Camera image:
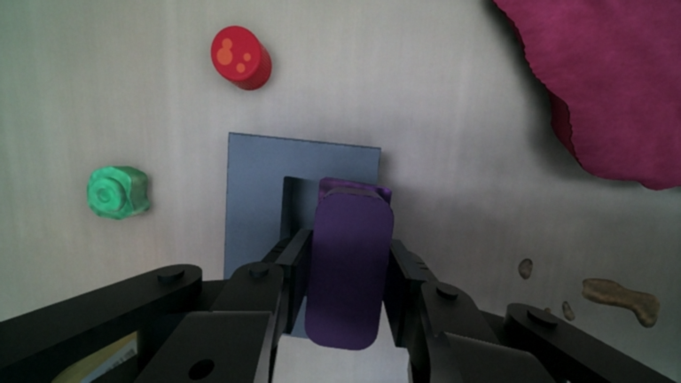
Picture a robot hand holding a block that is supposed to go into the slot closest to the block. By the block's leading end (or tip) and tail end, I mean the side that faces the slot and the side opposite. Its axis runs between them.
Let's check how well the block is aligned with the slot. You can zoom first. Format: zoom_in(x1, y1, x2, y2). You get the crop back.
zoom_in(190, 80, 470, 360)
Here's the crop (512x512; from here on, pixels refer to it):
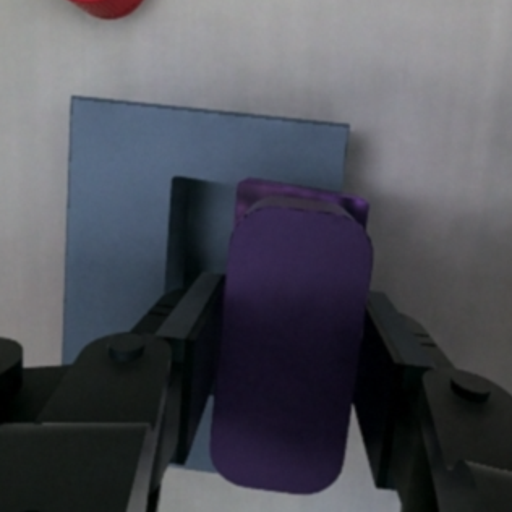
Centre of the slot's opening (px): [218, 293]
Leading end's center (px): [288, 296]
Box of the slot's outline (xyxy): [156, 175, 285, 403]
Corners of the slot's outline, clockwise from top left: [171, 175], [285, 188], [261, 403], [156, 390]
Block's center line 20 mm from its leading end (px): [288, 326]
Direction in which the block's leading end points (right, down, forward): [0.04, -0.12, 0.99]
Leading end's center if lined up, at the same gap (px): [217, 295]
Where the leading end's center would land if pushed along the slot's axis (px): [288, 294]
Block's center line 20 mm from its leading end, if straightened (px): [287, 326]
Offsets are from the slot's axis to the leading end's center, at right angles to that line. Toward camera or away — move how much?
6.0 mm away from the camera.
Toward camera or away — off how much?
6.0 mm toward the camera.
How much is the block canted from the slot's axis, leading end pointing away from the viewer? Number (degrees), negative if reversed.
1
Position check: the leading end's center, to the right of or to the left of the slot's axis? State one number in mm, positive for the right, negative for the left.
19.8
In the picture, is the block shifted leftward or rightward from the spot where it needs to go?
It's shifted rightward.
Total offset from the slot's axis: 20.7 mm
